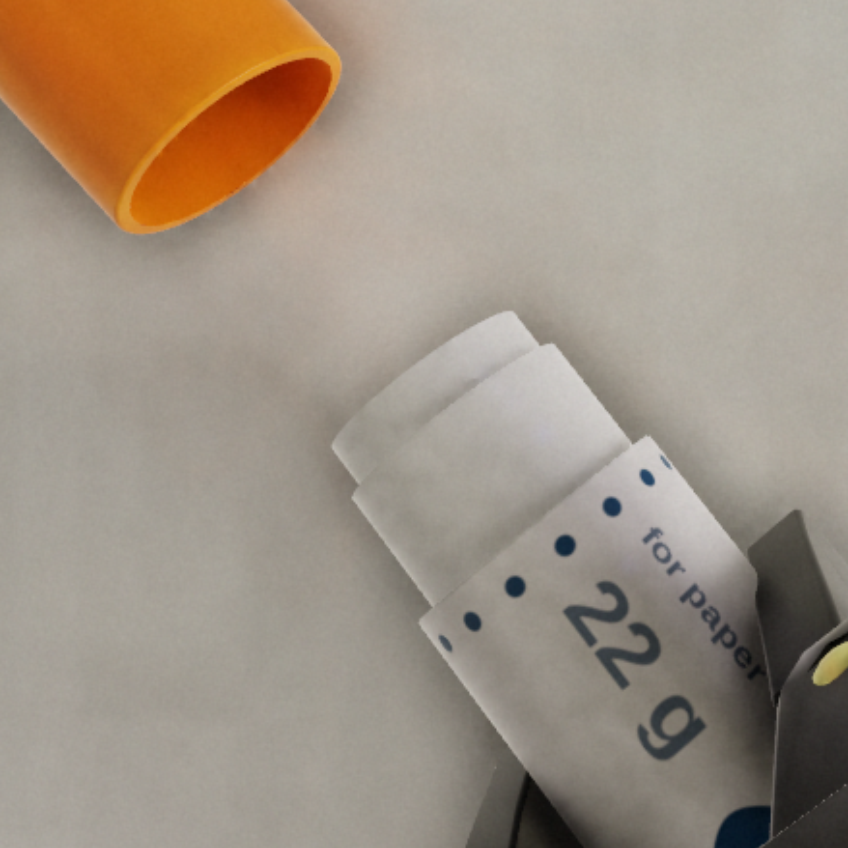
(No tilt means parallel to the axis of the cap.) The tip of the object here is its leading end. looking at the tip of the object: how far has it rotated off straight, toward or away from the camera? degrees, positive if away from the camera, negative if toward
+3.6°
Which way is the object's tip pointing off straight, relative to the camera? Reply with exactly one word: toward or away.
away
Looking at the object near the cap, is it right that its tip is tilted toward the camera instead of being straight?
No
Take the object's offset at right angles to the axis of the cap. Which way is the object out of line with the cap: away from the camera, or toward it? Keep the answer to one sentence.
It is out of line toward the camera.
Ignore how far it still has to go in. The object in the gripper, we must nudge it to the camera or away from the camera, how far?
Away from the camera, 4 mm.
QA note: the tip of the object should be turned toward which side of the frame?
Left
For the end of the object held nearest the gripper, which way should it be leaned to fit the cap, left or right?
right
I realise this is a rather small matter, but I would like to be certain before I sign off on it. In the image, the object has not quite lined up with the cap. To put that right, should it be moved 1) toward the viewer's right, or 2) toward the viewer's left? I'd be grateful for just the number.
1
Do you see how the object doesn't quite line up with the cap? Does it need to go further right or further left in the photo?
It needs to go further right.
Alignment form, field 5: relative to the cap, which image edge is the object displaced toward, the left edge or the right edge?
Left edge
